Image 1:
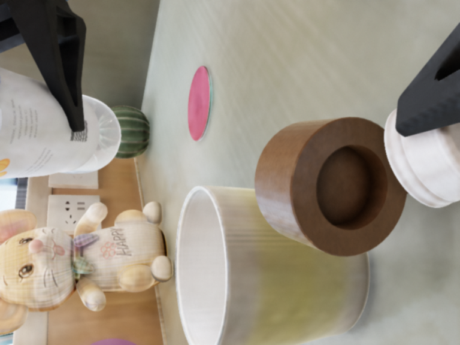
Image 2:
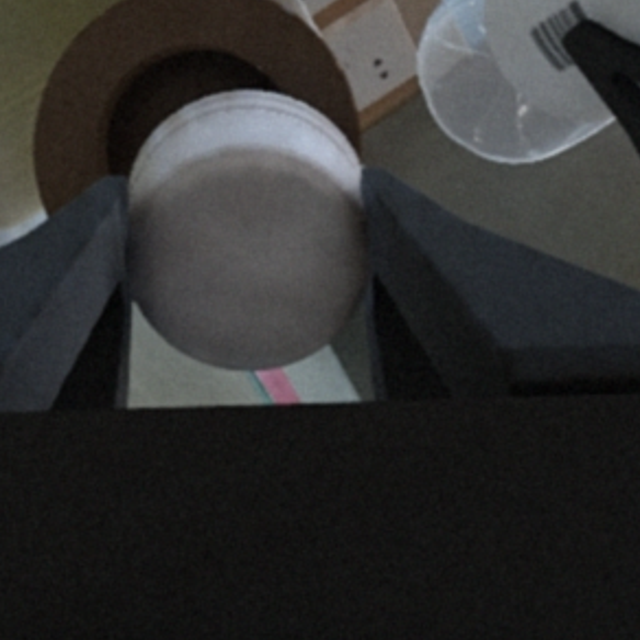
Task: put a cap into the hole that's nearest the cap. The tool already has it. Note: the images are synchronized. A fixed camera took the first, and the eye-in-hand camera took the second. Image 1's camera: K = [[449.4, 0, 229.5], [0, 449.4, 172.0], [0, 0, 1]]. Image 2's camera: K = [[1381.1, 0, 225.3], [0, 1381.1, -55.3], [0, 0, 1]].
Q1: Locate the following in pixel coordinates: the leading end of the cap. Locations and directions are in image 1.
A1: (421, 156)

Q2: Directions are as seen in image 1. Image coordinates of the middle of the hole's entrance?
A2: (353, 187)

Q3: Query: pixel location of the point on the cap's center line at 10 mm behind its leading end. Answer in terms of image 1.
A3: (452, 143)

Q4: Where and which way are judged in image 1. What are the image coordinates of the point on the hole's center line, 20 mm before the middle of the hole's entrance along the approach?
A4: (389, 193)

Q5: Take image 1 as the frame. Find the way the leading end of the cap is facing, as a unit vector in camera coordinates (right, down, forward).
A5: [-0.49, 0.31, 0.81]

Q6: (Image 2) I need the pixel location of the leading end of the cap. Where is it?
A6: (246, 202)

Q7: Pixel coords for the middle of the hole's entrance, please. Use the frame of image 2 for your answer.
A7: (195, 145)

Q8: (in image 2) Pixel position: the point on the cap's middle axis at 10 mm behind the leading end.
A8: (248, 237)

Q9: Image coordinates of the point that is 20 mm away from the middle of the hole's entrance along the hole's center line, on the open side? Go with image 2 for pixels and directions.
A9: (181, 142)

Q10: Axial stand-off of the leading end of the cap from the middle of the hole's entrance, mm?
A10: 37.2 mm

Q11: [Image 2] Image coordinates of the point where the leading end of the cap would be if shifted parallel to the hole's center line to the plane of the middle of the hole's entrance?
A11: (262, 197)

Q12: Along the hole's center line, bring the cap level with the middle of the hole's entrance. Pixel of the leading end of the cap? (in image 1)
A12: (345, 153)

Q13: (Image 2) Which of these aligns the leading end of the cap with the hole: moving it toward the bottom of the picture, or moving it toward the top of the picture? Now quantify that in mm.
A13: 8.2 mm up

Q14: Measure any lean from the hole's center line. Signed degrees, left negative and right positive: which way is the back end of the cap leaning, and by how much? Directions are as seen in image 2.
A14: +4°

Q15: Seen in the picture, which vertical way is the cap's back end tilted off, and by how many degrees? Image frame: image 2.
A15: Down, 24°

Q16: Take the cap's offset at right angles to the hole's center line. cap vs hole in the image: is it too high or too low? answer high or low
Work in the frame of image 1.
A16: high

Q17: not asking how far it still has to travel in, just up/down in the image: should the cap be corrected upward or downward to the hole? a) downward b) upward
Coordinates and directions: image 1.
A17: a
